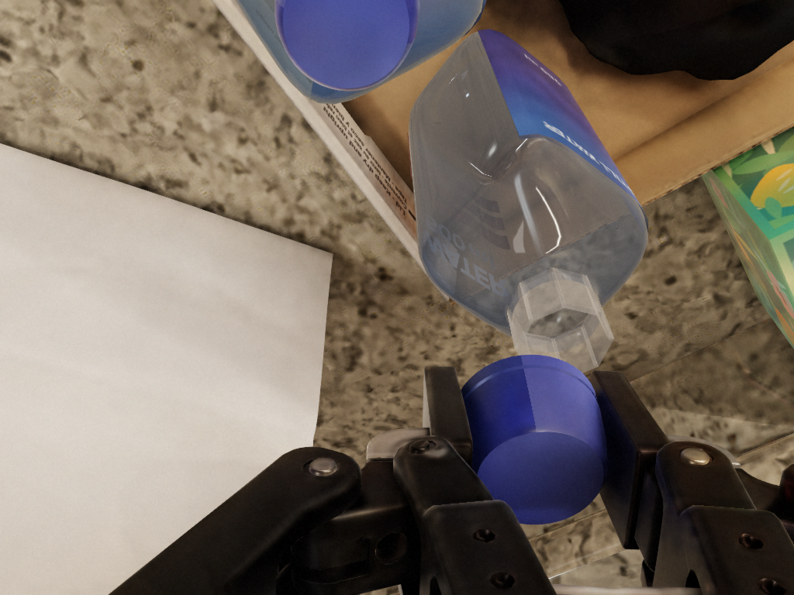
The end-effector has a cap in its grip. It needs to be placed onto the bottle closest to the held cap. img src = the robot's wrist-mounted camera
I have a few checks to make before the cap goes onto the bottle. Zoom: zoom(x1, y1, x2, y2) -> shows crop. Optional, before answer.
zoom(320, 220, 650, 550)
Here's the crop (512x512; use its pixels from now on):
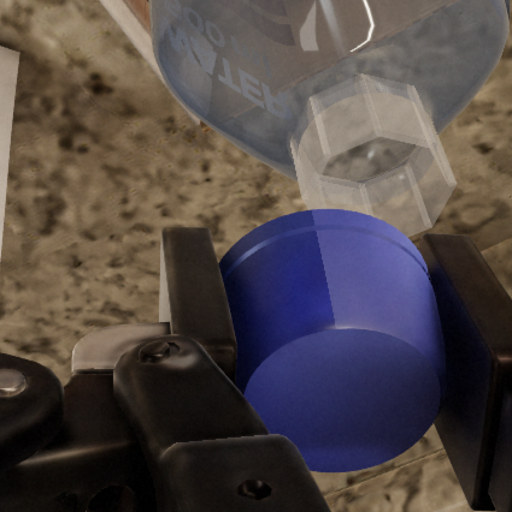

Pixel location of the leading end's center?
(317, 295)

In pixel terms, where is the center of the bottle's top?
(379, 191)

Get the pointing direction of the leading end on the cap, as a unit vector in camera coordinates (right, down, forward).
[0.01, -0.51, 0.86]

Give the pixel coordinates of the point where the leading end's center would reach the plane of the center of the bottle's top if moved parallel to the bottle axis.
(288, 153)

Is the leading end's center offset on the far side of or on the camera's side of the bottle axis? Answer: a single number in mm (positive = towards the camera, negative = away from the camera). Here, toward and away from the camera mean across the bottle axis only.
+12

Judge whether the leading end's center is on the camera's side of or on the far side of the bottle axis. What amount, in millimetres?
camera's side, 12 mm

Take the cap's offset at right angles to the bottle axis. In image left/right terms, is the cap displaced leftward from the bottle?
Yes

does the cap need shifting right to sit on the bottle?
yes

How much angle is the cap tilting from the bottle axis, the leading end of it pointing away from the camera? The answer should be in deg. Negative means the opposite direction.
+4

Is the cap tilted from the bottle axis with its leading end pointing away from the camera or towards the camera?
away
